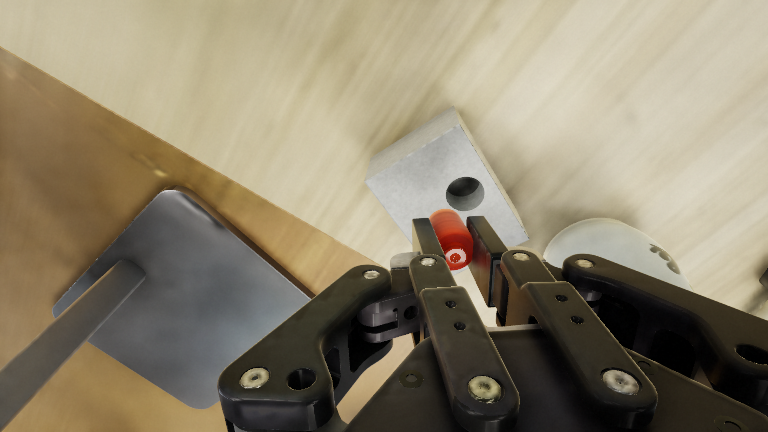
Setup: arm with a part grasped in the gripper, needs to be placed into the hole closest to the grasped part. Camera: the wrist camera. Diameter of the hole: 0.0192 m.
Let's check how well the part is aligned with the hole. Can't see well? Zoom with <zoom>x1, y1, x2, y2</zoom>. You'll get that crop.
<zoom>370, 140, 510, 280</zoom>
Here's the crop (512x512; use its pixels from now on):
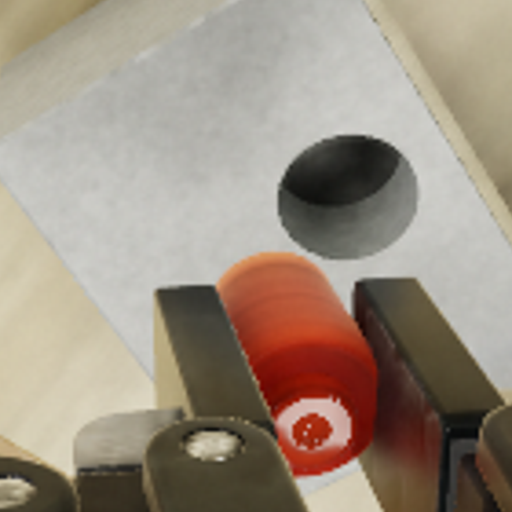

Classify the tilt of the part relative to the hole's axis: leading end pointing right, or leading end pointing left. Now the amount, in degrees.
Left, 6°

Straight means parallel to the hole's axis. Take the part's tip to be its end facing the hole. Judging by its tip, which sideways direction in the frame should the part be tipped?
Right
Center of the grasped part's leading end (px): [270, 305]
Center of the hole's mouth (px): [347, 198]
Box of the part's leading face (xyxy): [207, 249, 333, 359]
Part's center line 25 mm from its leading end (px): [306, 416]
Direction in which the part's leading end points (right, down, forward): [-0.03, -0.47, 0.88]
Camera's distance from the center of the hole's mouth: 20.8 cm
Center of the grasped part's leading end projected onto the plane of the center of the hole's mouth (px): [260, 219]
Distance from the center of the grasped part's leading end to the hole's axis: 12.1 mm
